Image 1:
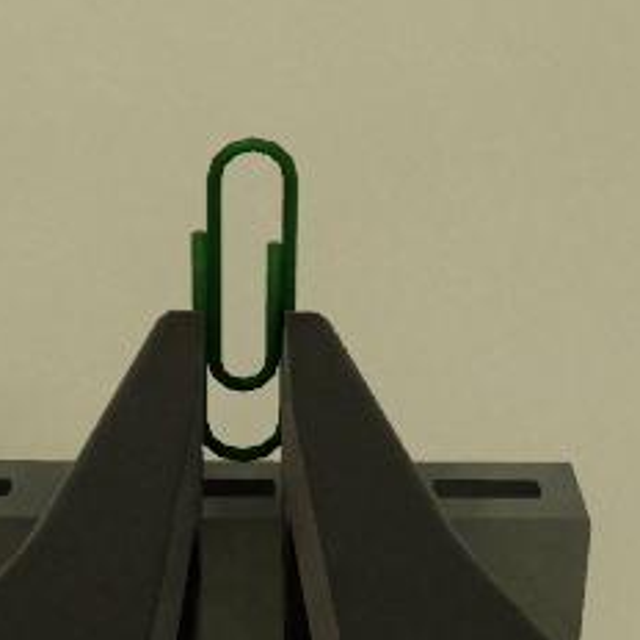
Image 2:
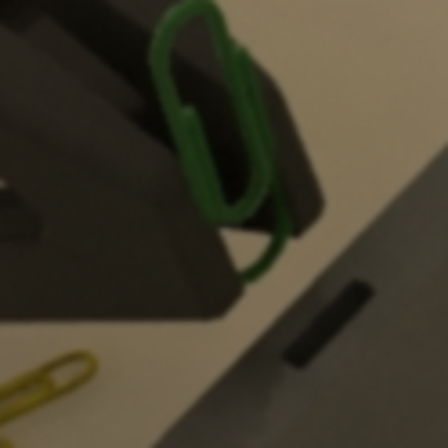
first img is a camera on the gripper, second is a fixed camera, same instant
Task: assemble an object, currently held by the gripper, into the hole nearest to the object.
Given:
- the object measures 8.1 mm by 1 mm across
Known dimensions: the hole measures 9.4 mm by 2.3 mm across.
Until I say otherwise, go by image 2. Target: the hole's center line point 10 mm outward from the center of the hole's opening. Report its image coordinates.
[309, 244]
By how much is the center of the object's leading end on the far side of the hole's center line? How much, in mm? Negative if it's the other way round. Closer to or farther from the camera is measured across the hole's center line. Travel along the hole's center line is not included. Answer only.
+2.1
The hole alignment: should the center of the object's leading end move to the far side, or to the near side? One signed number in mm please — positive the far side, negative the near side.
-2.1
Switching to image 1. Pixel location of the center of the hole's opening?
[222, 487]
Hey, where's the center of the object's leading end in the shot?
[243, 461]
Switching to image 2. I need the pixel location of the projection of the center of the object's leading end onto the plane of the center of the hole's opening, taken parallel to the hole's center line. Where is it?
[276, 314]
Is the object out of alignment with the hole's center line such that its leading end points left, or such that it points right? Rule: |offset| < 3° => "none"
none
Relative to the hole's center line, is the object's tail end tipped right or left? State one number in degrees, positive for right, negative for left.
-1
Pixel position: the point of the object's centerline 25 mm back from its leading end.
[196, 44]
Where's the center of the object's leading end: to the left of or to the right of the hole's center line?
Left
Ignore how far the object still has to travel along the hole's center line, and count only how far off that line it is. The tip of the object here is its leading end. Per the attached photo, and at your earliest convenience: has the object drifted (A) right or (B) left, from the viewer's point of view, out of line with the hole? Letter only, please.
B
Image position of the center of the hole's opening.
[328, 323]
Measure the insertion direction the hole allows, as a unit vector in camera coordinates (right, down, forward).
[0.17, 0.73, 0.66]
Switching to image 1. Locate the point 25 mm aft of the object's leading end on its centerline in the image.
[244, 188]
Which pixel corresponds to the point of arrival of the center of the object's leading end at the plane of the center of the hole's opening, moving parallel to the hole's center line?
[242, 519]
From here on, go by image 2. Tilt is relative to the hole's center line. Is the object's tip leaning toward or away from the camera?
It's leaning toward the camera.
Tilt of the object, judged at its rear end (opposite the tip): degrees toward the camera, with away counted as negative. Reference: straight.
-2°
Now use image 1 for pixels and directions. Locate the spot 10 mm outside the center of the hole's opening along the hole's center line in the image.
[222, 386]
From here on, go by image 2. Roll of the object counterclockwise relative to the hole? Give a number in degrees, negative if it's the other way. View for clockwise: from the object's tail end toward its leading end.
+1
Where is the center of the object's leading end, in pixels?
[265, 270]
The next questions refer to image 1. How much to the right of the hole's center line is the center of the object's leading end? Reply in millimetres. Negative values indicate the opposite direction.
+1.7
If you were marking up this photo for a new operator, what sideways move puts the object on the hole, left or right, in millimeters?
Left, 1.7 mm
